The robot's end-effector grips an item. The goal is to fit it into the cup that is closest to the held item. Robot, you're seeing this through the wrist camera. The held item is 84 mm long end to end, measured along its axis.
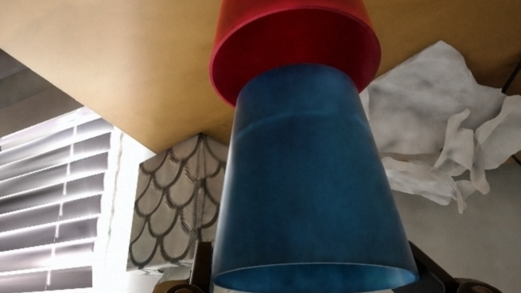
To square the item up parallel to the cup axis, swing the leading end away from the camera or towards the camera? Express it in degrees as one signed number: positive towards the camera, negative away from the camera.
1
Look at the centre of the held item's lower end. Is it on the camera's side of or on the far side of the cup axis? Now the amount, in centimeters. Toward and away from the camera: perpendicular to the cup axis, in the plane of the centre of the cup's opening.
1.1 cm to the far side
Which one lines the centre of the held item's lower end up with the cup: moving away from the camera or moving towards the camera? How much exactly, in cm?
1.1 cm towards
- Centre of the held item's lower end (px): (295, 102)
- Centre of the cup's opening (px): (292, 73)
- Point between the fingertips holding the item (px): (297, 252)
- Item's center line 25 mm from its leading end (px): (298, 148)
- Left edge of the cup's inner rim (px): (214, 83)
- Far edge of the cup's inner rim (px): (295, 117)
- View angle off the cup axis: 51°
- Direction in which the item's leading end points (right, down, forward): [0.02, -0.90, 0.43]
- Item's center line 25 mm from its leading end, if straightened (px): (298, 149)
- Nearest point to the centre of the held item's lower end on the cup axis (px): (293, 88)
